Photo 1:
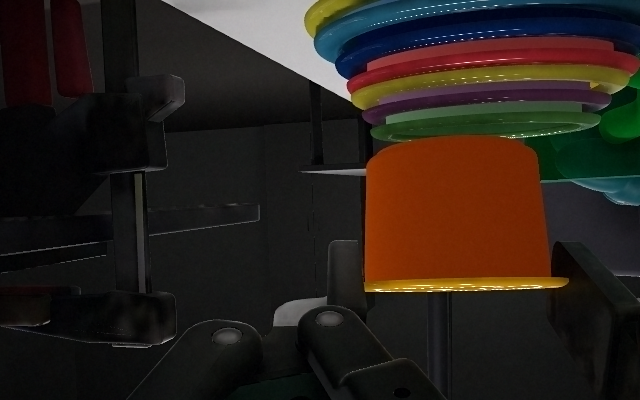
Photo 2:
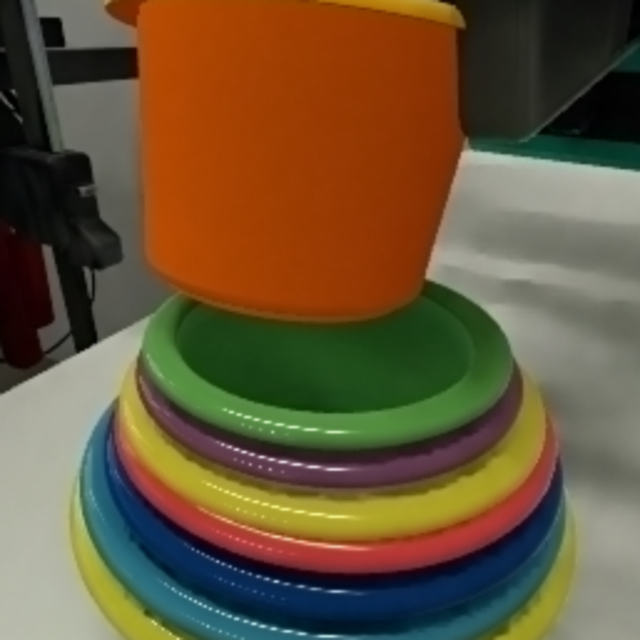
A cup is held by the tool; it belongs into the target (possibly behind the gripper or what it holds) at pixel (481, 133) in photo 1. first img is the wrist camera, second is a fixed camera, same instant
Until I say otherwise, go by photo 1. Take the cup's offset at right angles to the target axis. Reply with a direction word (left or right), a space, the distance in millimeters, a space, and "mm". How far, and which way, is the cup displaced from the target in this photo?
left 8.0 mm
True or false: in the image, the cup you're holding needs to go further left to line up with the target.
False
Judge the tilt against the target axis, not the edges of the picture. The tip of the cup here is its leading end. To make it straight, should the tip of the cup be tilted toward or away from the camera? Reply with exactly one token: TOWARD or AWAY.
TOWARD
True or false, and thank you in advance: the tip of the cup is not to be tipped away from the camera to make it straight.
True
